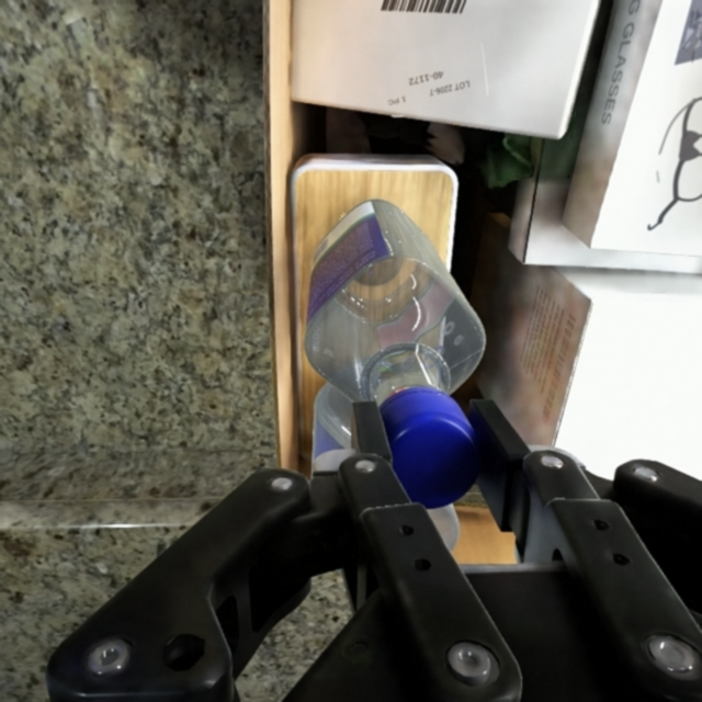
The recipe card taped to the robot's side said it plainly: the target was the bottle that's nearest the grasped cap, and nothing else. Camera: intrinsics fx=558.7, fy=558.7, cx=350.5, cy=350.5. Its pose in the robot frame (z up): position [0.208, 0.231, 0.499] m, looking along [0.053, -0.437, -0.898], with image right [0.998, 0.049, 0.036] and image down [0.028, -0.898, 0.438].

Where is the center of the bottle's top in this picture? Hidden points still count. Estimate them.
(412, 415)
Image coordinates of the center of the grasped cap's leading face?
(417, 432)
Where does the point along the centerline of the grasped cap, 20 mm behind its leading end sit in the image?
(429, 462)
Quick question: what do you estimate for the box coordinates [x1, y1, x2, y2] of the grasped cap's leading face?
[368, 386, 465, 476]
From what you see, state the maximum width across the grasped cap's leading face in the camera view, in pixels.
98 px
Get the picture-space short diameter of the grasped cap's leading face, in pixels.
88 px
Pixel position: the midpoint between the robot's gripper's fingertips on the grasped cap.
(419, 428)
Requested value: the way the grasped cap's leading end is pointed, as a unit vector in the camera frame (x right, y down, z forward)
[-0.06, -0.29, 0.96]
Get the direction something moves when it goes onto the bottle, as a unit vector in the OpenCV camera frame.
[-0.04, -0.44, 0.90]
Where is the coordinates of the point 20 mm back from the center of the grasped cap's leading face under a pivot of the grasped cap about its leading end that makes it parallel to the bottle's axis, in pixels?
(427, 473)
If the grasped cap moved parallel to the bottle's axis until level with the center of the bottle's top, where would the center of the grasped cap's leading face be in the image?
(414, 419)
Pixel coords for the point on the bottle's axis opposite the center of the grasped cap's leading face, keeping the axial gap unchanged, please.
(415, 428)
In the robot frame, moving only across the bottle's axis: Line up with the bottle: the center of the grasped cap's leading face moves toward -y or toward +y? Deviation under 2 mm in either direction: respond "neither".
neither
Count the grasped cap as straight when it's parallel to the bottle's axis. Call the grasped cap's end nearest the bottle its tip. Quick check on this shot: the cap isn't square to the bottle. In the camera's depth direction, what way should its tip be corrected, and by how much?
Toward the camera, 9°
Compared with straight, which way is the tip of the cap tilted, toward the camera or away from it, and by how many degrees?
Away from the camera, 9°
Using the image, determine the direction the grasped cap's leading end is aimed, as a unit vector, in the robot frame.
[-0.02, -0.16, -0.99]
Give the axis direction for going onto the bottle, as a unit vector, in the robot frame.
[0.00, 0.00, -1.00]
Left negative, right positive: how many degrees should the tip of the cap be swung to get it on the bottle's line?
4°
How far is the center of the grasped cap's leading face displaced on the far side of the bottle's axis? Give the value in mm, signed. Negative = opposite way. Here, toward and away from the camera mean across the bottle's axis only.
1.7
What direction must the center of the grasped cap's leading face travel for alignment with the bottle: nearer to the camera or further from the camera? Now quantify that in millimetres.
Nearer, 1.7 mm
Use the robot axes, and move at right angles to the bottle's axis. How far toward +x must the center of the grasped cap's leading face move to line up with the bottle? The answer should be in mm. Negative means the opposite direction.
-0.7
